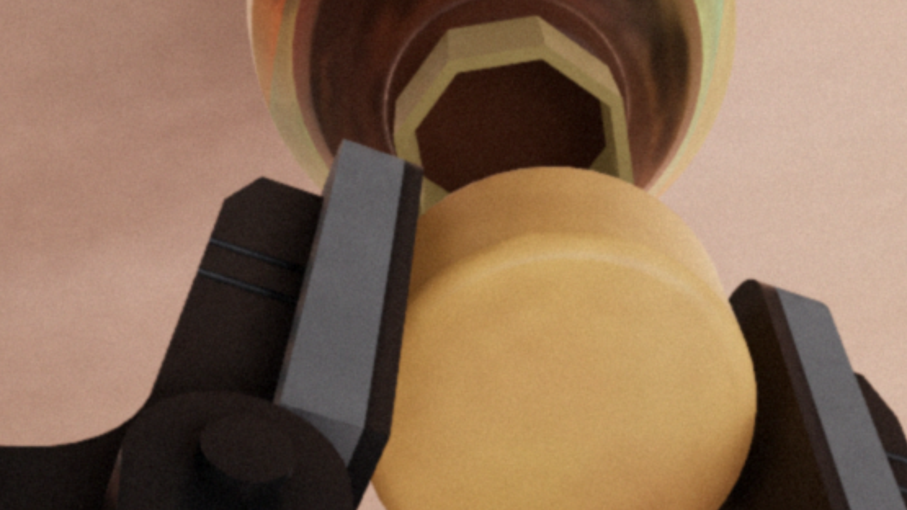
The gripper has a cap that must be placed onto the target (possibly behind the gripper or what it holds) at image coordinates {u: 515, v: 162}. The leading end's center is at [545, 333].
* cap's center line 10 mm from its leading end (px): [556, 387]
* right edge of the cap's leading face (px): [721, 301]
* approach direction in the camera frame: [-0.10, -0.38, 0.92]
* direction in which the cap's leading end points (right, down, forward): [-0.11, -0.36, 0.93]
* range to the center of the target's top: 14.3 cm

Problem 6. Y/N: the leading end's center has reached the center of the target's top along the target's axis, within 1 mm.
no
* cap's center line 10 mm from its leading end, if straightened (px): [555, 389]
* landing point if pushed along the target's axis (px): [523, 209]

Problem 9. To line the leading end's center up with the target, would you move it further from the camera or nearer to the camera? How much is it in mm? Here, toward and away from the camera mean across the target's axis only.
5.3 mm nearer

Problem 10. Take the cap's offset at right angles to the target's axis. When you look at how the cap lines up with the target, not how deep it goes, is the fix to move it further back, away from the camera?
No
